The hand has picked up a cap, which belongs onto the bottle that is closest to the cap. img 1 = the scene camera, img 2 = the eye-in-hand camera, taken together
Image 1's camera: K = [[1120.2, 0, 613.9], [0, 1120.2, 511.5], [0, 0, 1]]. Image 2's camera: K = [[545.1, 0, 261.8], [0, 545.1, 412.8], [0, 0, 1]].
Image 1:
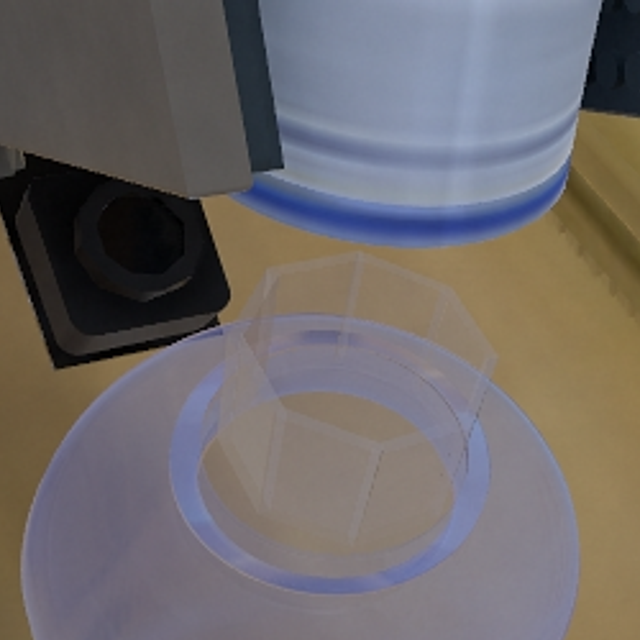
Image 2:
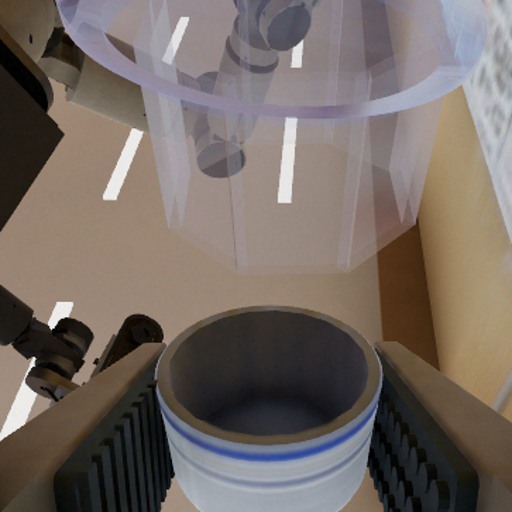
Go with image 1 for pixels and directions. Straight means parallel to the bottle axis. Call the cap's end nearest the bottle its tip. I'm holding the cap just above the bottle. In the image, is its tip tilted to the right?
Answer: Yes
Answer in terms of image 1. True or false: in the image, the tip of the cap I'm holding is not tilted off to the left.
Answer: True
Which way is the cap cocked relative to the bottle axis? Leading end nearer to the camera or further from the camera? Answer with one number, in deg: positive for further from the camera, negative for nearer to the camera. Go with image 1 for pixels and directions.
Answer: -8.5
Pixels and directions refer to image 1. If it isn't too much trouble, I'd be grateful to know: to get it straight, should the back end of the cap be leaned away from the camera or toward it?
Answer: Toward
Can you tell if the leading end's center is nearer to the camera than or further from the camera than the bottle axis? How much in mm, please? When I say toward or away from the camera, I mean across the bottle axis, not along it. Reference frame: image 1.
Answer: 0.2 mm nearer
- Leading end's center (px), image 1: (376, 138)
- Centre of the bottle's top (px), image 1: (370, 346)
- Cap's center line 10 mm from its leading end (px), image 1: (386, 25)
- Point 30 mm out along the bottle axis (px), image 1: (427, 113)
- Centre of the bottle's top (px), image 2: (291, 197)
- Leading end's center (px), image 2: (268, 364)
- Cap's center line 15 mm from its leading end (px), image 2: (269, 435)
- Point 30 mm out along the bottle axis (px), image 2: (288, 371)
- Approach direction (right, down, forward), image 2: [-0.03, -0.59, -0.80]
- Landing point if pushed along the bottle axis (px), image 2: (263, 208)
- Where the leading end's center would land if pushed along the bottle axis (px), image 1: (334, 338)
